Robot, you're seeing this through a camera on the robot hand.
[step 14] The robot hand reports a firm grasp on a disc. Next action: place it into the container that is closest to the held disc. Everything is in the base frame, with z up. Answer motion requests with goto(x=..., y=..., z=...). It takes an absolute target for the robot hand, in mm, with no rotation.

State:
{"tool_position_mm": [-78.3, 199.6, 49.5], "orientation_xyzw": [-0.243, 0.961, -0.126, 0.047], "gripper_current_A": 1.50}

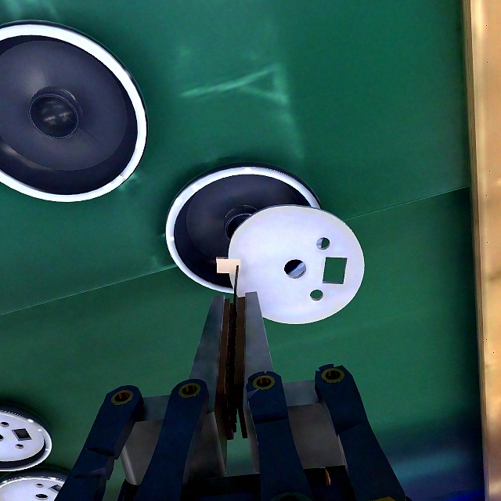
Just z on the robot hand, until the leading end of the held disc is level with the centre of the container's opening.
goto(x=-78.3, y=199.6, z=33.8)
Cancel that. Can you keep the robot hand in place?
goto(x=-78.3, y=199.6, z=49.5)
